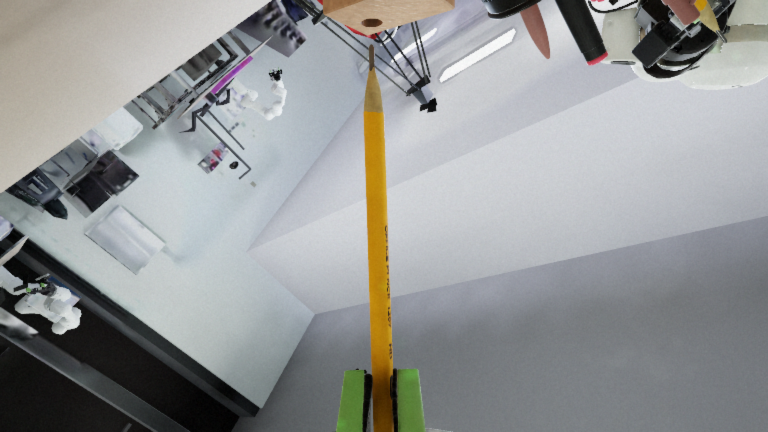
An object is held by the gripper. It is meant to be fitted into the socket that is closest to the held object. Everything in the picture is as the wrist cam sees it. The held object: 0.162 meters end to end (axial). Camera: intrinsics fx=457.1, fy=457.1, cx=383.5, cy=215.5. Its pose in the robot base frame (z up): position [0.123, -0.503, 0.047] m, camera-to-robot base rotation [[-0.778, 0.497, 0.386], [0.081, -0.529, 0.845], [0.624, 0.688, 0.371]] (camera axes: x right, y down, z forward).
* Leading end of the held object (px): [371, 44]
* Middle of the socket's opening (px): [371, 22]
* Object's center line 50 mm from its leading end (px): [375, 179]
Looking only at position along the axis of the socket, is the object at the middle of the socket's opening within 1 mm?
No
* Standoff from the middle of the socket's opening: 8.5 mm
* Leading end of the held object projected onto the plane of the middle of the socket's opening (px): [370, 21]
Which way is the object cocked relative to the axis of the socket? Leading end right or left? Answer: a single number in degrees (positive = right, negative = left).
0
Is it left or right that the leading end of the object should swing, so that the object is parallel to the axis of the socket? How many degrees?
0°
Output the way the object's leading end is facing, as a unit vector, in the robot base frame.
[-0.44, 0.60, -0.68]
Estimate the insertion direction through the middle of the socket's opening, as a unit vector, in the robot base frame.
[-0.48, 0.51, -0.72]
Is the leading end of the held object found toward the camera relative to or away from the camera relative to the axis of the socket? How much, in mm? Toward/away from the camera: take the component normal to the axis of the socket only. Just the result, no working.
Toward, 1.7 mm
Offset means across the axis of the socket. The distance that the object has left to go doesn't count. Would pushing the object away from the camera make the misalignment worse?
No
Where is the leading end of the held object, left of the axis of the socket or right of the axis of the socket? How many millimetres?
Left, 0.4 mm
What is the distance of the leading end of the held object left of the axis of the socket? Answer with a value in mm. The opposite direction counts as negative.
0.4
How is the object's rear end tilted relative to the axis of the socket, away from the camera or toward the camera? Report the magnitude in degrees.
Toward, 6°
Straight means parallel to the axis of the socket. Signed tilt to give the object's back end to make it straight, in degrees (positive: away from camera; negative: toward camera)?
+6°
